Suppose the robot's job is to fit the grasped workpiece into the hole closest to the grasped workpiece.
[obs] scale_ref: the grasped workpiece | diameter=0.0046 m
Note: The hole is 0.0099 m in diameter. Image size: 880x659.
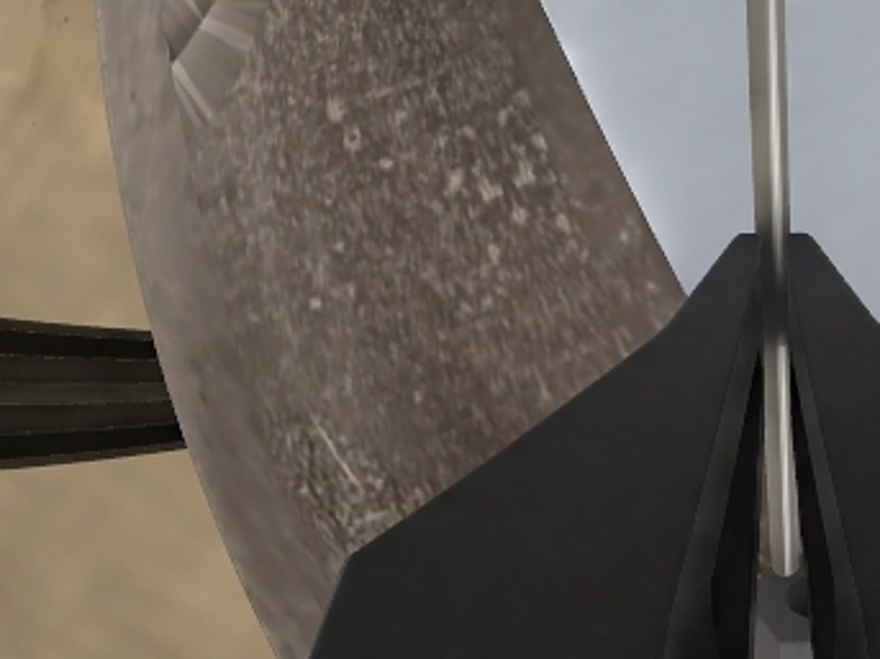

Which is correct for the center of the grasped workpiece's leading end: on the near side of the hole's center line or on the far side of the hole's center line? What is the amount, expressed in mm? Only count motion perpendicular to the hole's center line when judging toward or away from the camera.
far side, 2.6 mm

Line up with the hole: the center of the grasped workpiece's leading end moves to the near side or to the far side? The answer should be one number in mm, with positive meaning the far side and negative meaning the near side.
-2.6

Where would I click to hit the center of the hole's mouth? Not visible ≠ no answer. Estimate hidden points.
[814, 596]

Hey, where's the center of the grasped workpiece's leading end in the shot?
[785, 569]

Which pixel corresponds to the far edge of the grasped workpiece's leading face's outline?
[785, 559]

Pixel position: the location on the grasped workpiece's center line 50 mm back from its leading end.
[776, 340]

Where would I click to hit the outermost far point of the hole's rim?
[813, 575]

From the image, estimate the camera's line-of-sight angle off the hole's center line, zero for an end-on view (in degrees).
37°

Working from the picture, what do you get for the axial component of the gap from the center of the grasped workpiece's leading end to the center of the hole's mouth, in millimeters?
4.7 mm

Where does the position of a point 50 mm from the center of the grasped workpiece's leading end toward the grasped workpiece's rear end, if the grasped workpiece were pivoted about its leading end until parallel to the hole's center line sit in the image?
[781, 340]

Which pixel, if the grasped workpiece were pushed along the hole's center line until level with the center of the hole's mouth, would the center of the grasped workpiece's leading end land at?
[785, 585]
